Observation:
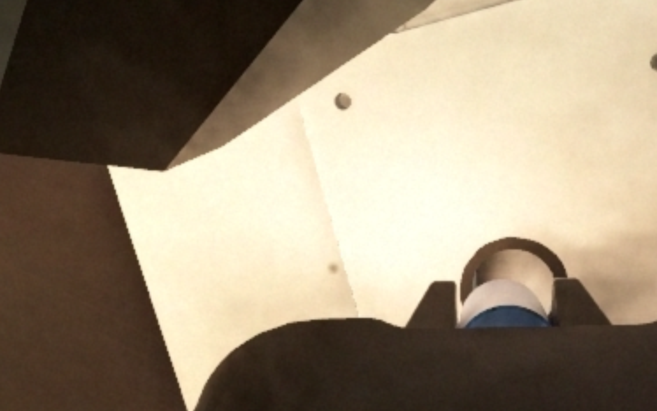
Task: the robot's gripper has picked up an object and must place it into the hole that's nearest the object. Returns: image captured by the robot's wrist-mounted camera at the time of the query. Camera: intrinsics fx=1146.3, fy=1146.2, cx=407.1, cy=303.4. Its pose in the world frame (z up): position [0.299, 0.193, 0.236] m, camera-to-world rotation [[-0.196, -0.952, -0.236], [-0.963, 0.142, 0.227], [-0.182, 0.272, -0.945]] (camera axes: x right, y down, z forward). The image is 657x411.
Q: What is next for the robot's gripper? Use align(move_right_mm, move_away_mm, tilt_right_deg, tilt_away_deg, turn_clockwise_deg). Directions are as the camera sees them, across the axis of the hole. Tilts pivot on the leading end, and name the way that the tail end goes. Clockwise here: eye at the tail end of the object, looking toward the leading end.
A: align(0.0, -1.9, -3, 12, 0)
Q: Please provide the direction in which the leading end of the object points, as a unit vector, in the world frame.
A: [-0.15, 0.15, -0.98]
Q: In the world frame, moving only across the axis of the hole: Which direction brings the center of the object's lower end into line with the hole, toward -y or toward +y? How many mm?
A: 0.9 mm -y
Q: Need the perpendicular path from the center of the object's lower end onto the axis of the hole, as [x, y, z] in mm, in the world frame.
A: [1.6, -0.9, 0.0]
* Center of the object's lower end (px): [502, 321]
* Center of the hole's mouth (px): [513, 290]
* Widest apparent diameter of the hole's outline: 85 px
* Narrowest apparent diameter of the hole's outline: 81 px
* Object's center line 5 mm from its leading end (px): [502, 324]
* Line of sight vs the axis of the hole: 16°
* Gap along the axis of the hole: 15.8 mm
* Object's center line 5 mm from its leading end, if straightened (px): [499, 329]
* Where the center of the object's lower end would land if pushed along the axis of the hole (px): [510, 299]
